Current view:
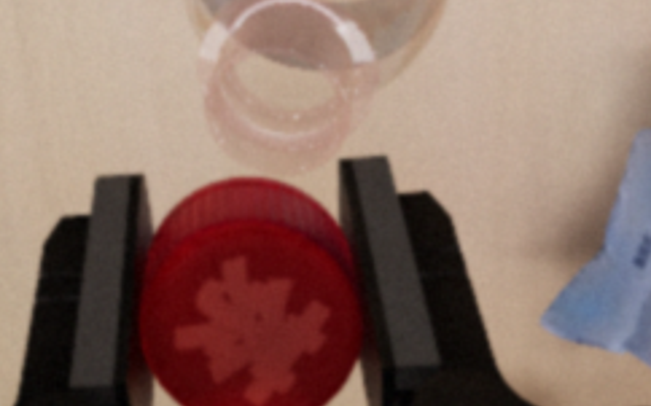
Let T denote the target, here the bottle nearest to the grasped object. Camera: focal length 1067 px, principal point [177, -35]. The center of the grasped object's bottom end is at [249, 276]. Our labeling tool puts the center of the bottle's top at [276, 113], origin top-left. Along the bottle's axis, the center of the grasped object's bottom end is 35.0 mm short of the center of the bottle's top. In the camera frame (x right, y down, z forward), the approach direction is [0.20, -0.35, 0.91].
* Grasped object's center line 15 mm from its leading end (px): [251, 324]
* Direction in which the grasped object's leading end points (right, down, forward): [0.05, -0.13, 0.99]
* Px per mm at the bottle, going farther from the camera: 5.2
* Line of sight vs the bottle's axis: 29.3°
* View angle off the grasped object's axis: 23.5°
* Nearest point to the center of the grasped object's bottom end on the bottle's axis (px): [245, 233]
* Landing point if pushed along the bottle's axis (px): [278, 150]
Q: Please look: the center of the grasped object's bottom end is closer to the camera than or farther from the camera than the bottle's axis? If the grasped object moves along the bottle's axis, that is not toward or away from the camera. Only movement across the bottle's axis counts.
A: Farther
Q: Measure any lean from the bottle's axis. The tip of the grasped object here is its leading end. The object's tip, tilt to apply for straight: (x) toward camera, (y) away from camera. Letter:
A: x
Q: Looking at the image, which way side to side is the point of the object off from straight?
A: Left
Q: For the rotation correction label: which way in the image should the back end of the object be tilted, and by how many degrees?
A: Left, 6.3°
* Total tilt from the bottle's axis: 16.4°
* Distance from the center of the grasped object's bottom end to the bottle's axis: 7.1 mm
